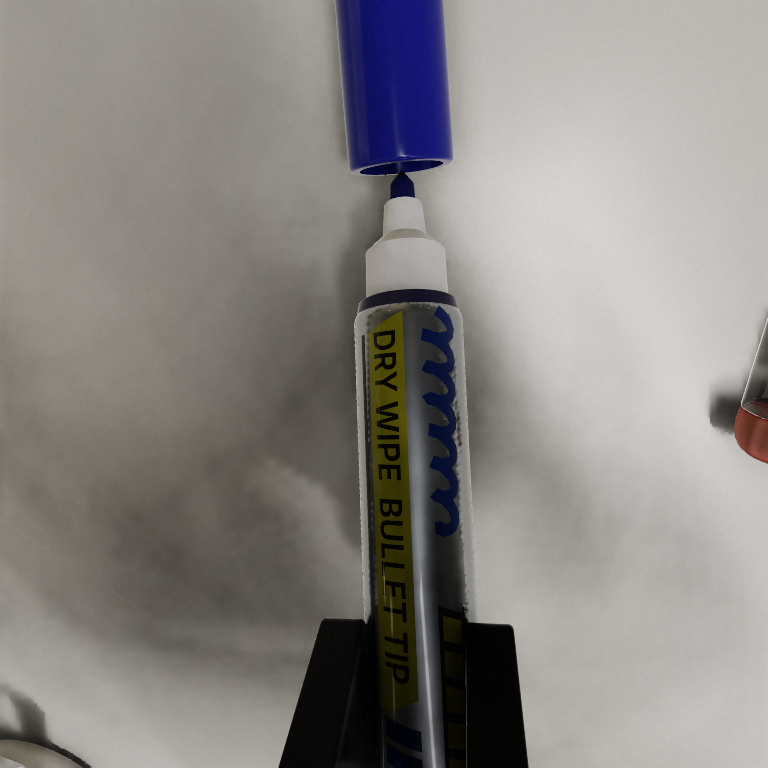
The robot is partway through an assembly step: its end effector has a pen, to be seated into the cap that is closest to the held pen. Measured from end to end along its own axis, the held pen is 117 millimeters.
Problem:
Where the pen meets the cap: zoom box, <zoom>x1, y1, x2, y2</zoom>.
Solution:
<zoom>290, 120, 490, 320</zoom>
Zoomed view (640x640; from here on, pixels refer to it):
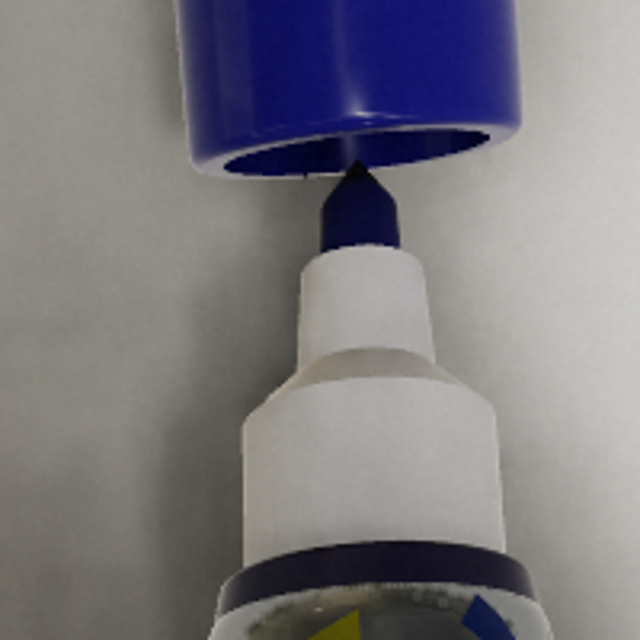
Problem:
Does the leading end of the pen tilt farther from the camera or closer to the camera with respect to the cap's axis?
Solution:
farther
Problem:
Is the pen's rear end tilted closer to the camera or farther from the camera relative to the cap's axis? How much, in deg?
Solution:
closer, 23°
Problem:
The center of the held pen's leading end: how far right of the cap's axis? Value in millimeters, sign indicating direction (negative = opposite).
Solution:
0
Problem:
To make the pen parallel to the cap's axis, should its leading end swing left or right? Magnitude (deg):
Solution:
left, 2°
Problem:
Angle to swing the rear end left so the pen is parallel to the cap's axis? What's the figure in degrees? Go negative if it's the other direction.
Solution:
-2
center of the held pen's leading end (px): x=356, y=158
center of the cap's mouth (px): x=355, y=153
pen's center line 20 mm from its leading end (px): x=371, y=496
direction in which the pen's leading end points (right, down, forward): [-0.04, -1.00, 0.07]
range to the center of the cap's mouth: 9.0 cm
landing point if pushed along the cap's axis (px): x=356, y=154
